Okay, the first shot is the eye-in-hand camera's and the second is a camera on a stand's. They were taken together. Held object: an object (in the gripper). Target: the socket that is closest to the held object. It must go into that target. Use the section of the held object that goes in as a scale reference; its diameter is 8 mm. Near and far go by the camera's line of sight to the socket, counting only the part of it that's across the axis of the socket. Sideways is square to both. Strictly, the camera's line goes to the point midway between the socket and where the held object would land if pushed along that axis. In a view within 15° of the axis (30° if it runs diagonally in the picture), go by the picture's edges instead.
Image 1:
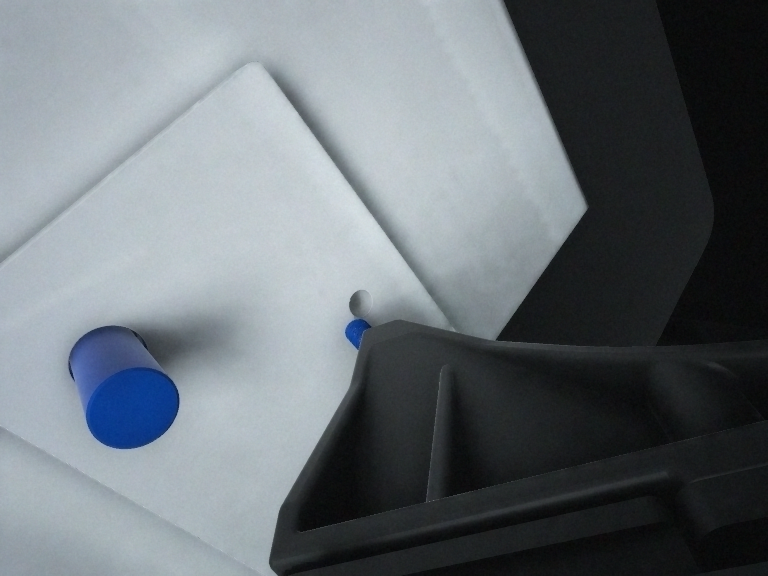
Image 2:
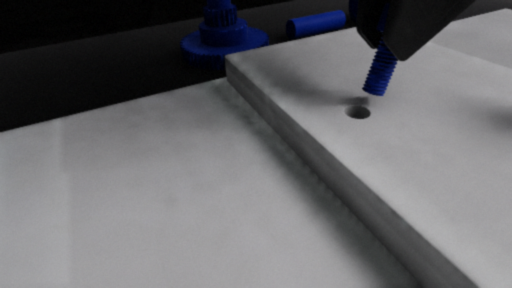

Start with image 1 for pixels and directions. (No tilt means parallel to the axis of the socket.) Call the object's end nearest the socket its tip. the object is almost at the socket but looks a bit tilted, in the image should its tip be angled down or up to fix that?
its tip should be angled down.

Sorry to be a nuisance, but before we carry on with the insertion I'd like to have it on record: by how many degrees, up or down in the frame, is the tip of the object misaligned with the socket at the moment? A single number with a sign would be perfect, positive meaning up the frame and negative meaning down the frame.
+14°

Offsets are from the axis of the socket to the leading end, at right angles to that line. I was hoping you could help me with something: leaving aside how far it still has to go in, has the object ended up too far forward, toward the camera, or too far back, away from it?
forward

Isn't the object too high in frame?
No
